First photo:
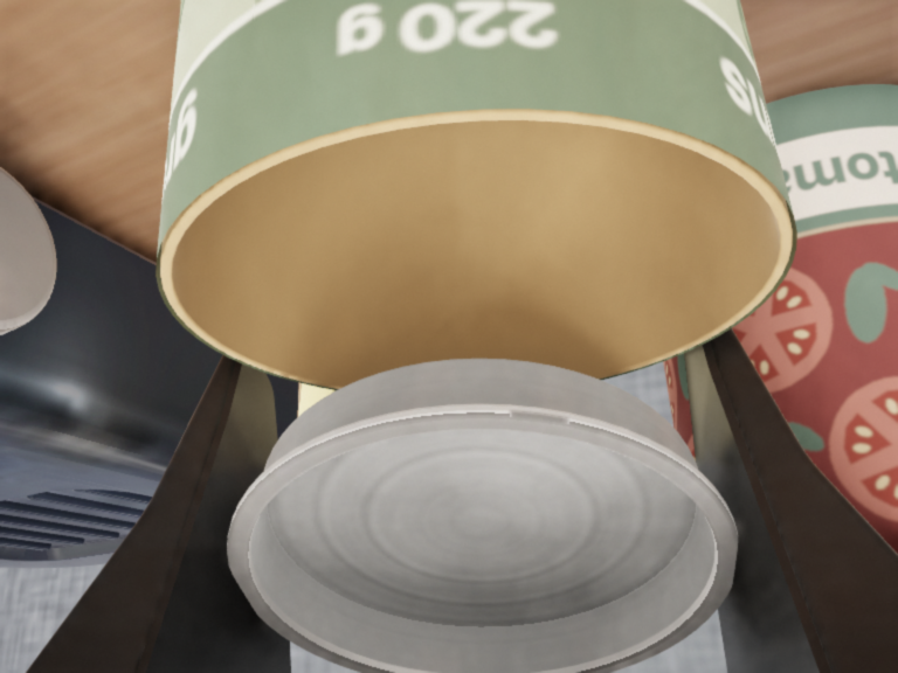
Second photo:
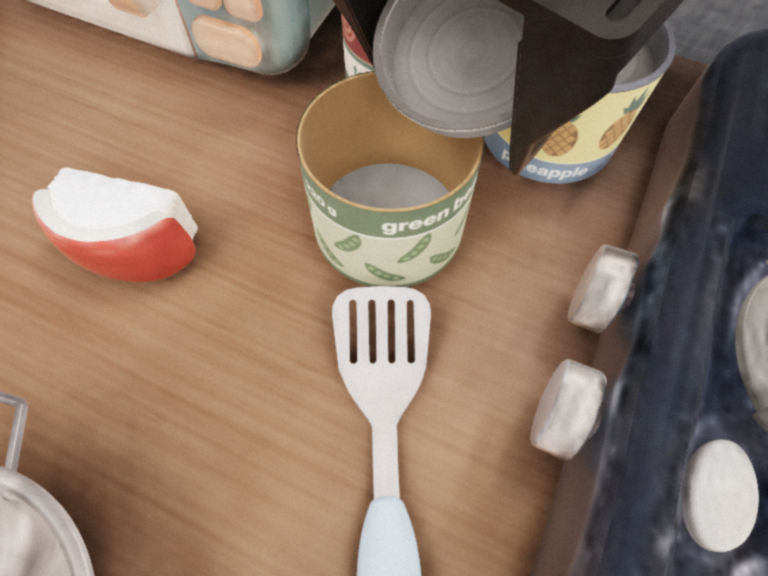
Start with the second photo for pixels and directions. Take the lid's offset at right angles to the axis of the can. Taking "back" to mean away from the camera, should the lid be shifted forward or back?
forward
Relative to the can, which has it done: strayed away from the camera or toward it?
away
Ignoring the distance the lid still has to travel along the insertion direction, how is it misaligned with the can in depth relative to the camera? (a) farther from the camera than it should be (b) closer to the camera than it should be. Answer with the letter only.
a
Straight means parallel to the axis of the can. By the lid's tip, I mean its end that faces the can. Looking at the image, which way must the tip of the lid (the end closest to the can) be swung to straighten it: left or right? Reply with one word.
left
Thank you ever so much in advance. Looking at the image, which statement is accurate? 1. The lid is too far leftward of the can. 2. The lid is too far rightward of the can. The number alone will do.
2
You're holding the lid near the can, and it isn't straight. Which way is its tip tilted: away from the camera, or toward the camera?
away
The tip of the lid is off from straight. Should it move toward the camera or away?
toward
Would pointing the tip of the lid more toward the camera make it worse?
No
